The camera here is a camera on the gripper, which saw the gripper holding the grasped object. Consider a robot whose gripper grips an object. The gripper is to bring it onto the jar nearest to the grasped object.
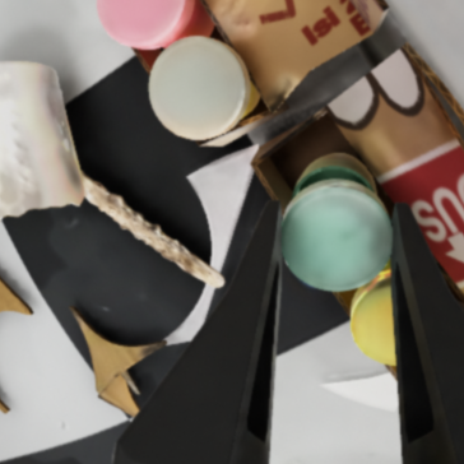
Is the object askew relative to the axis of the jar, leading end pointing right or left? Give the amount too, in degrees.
Left, 3°
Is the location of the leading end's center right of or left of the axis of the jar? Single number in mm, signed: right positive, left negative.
1
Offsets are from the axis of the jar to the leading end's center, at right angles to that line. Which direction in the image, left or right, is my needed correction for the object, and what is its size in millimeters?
Left, 1 mm
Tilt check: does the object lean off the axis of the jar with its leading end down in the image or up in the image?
Up
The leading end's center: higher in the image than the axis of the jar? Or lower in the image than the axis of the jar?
Lower
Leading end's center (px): [336, 230]
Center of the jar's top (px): [334, 208]
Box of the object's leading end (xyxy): [282, 178, 390, 279]
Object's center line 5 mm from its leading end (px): [336, 236]
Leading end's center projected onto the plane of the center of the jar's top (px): [336, 226]
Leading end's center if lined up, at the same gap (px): [333, 212]
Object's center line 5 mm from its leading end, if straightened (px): [335, 235]
